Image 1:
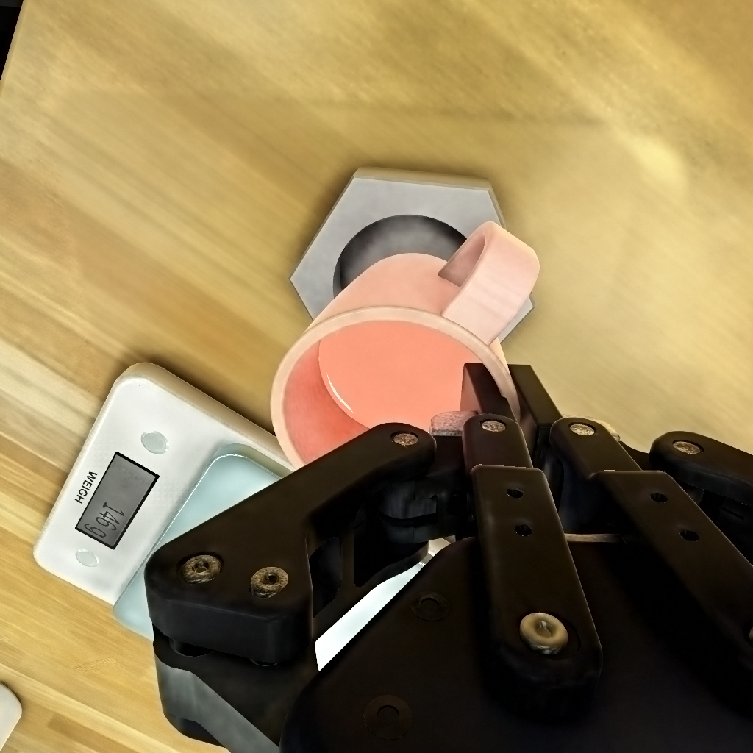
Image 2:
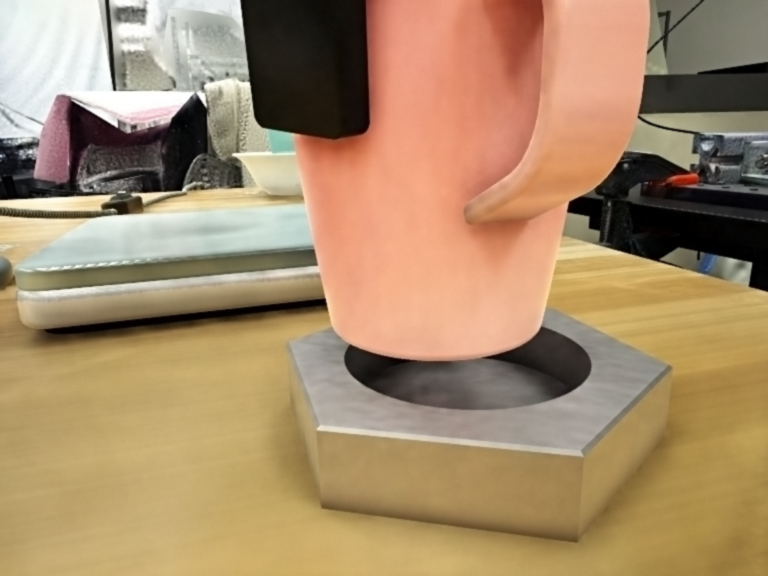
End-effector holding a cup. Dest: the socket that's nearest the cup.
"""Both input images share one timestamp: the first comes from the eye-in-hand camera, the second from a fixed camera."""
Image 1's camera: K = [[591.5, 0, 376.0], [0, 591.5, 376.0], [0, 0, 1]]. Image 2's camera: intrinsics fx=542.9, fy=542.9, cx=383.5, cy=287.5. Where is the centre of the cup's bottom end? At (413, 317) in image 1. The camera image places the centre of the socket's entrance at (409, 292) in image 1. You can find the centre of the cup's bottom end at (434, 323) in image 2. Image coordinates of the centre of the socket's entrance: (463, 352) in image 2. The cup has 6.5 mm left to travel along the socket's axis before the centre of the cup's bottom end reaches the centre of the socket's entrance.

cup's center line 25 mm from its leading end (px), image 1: (407, 349)
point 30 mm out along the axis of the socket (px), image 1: (400, 328)
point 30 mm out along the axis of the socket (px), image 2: (465, 222)
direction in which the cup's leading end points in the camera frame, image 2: [0.03, 0.96, 0.27]
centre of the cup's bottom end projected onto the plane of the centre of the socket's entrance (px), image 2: (434, 349)
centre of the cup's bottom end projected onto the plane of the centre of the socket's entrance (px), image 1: (415, 310)

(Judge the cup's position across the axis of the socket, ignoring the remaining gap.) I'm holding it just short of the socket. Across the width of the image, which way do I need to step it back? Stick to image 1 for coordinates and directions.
To the left.

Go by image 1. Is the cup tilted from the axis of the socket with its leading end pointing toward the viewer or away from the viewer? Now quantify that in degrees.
0 deg

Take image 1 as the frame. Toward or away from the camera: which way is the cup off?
Away from the camera

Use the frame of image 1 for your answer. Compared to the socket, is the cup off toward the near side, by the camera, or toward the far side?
Toward the far side, 6 mm.

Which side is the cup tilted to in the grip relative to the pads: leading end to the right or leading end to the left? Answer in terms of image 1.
right
